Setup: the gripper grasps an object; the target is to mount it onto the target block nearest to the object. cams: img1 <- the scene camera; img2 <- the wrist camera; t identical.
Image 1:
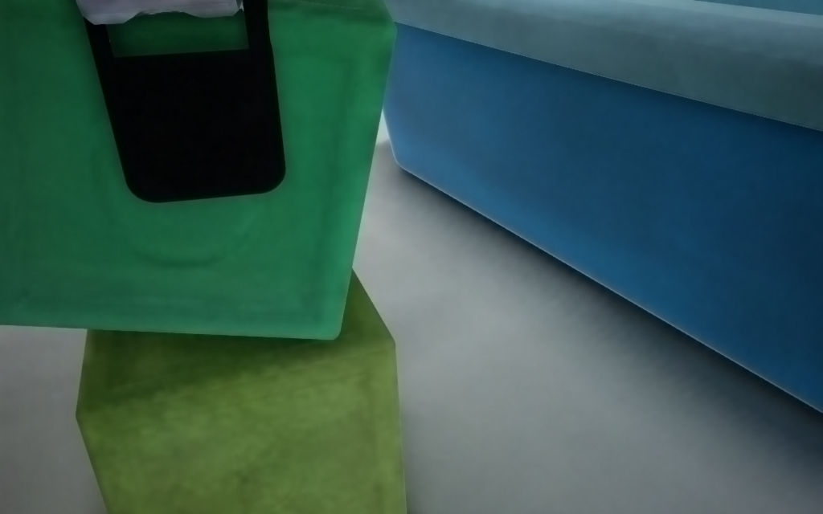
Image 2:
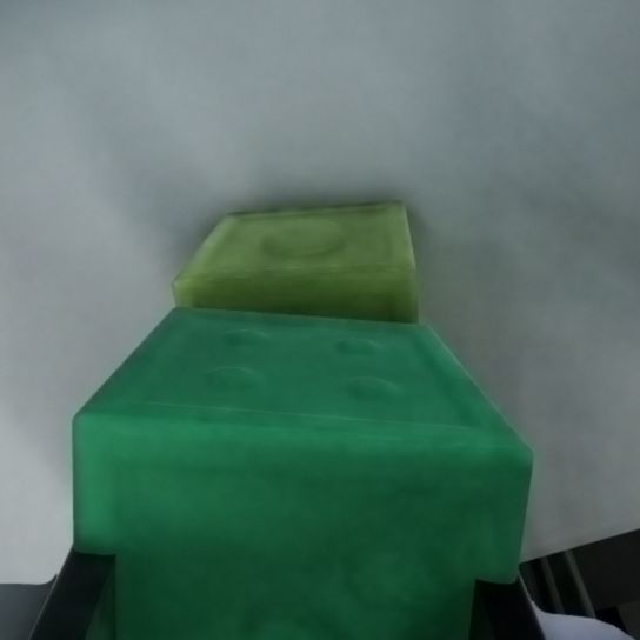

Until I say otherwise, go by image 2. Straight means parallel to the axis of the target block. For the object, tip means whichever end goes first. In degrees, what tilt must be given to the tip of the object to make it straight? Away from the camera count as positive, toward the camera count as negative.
-13°
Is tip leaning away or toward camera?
away
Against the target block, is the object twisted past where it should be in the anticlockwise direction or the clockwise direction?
clockwise
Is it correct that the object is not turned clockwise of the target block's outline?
No
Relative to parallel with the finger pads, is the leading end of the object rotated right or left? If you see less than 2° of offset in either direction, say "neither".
neither
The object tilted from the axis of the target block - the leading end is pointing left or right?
Left
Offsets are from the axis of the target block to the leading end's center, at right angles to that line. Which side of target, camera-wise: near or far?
Far.
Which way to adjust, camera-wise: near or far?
Near.
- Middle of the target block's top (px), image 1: (228, 299)
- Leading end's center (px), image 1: (190, 248)
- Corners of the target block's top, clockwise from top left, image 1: (92, 266), (329, 224), (397, 339), (71, 415)
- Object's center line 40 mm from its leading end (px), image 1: (197, 42)
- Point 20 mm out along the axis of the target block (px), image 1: (210, 208)
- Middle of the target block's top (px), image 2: (300, 382)
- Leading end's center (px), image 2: (293, 434)
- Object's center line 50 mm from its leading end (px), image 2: (289, 616)
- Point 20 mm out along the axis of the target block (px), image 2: (289, 439)
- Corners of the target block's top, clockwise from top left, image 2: (167, 281), (417, 269), (424, 475), (208, 472)
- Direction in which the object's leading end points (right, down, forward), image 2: [0.03, -0.18, 0.98]
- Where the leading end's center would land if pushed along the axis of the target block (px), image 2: (300, 400)
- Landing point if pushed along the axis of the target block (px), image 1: (201, 302)
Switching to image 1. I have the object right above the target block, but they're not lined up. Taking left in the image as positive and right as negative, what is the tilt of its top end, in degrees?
-12°
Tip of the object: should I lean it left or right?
Right.
